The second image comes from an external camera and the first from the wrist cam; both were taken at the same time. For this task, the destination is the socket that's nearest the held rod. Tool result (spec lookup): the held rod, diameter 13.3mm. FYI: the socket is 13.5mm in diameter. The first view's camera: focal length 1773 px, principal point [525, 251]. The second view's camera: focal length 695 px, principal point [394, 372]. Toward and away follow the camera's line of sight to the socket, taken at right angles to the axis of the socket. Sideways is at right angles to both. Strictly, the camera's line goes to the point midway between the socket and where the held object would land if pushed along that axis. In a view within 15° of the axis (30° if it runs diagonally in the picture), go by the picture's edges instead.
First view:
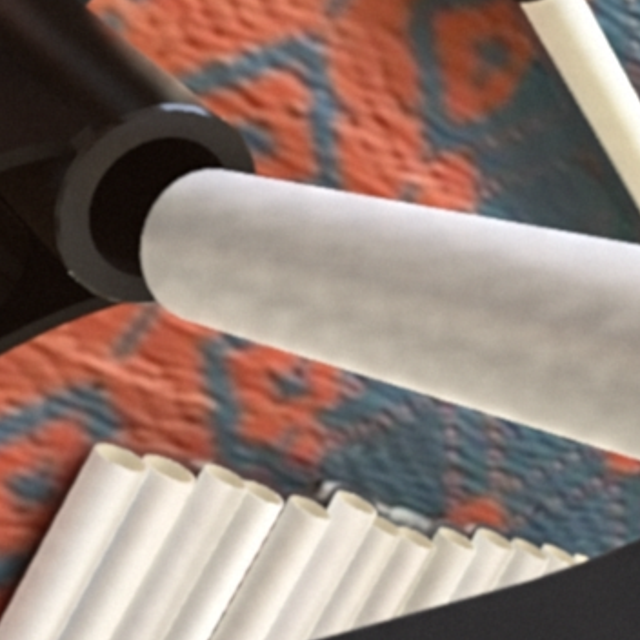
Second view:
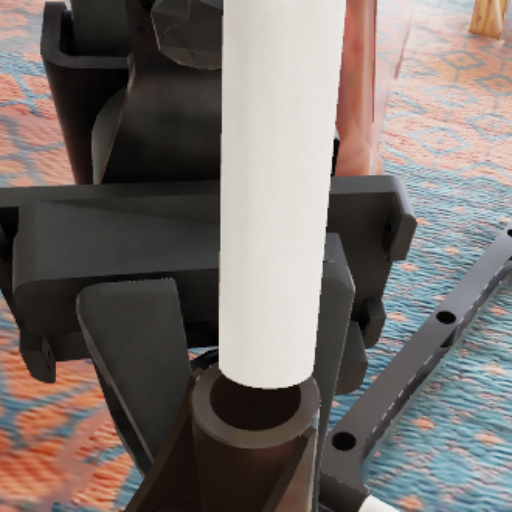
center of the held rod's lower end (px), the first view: [209, 246]
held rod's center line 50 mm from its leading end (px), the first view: [607, 343]
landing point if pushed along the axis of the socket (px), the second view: [266, 398]
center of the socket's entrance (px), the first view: [160, 207]
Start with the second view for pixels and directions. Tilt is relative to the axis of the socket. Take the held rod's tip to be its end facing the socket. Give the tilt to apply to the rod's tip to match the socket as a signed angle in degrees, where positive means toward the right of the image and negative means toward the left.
+2°
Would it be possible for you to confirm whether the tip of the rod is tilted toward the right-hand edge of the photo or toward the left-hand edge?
It is tilted toward the left-hand edge.
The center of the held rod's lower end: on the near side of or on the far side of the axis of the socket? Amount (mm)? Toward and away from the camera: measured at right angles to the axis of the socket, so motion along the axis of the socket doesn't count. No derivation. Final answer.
near side, 0.4 mm
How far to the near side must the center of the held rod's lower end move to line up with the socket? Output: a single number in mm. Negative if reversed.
-0.4
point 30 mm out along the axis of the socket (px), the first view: [320, 355]
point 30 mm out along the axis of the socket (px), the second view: [254, 230]
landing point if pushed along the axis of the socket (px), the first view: [174, 214]
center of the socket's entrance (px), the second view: [256, 396]
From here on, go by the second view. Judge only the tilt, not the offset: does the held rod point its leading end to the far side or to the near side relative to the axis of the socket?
near side
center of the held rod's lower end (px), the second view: [266, 364]
